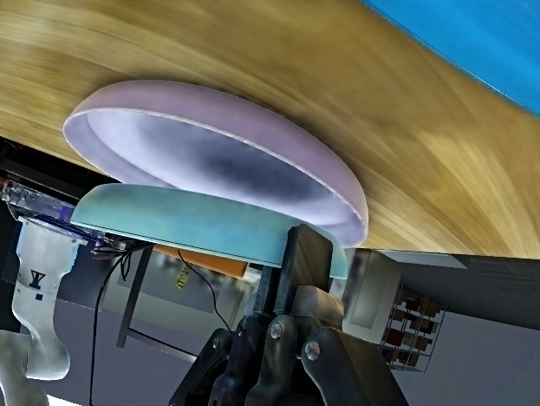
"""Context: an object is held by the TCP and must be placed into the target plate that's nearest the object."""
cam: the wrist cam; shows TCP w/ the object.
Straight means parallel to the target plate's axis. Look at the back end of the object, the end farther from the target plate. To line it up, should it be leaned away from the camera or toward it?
Toward it
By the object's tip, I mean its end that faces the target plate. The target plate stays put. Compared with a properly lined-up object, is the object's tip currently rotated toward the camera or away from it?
The tip is rotated 2° toward the camera.
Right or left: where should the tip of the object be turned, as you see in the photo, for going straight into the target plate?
right
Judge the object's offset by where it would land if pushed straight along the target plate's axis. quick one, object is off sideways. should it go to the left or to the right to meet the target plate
to the left
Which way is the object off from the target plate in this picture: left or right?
right
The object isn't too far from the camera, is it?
No, it isn't.
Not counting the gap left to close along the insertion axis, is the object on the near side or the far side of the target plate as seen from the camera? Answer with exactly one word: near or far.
near
